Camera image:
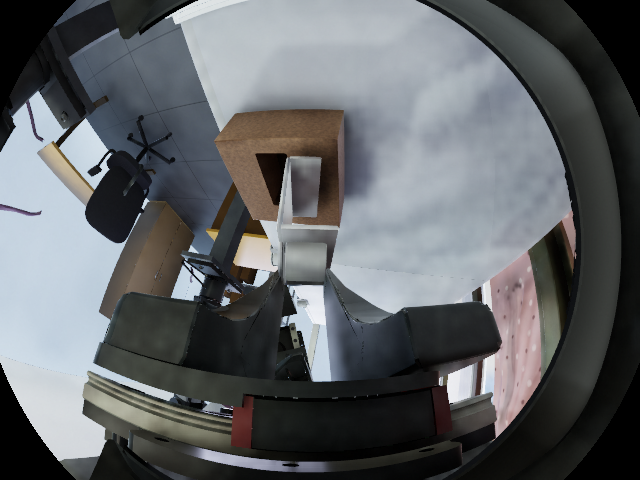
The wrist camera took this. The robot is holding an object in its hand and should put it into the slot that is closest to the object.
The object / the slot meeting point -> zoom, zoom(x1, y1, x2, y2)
zoom(190, 100, 430, 340)
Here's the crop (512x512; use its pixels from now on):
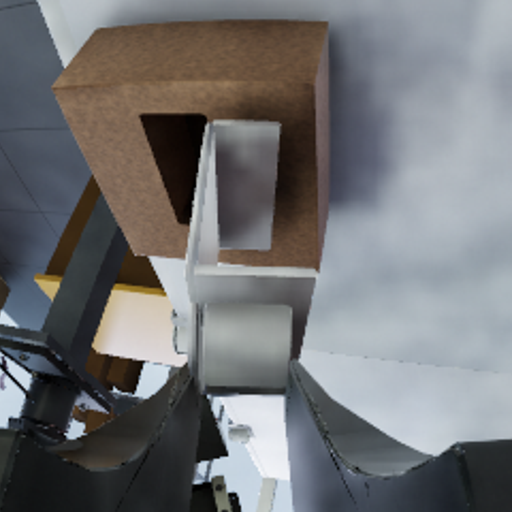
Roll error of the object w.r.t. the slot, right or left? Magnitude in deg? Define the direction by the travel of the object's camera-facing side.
Right, 7 degrees
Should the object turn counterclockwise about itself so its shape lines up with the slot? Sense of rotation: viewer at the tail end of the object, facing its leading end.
Yes
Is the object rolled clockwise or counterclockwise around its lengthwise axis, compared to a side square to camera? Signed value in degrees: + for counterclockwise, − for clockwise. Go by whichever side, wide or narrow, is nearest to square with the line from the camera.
2
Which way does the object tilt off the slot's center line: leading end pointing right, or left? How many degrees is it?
Left, 8 degrees
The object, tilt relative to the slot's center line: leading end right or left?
Left
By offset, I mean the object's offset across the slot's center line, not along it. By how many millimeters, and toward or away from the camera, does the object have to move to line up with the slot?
12.4 mm away from the camera.
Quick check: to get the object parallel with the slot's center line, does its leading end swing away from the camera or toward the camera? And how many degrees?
Toward, 8 degrees
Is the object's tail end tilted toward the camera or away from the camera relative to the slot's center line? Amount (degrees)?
Toward, 8 degrees
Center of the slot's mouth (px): (190,176)
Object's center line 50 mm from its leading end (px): (236,309)
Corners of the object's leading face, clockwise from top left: (205,118), (280,120), (270,245), (212,243)
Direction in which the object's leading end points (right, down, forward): [-0.01, -0.83, 0.56]
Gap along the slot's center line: 8.3 mm
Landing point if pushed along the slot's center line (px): (247,172)
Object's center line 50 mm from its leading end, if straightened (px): (206,314)
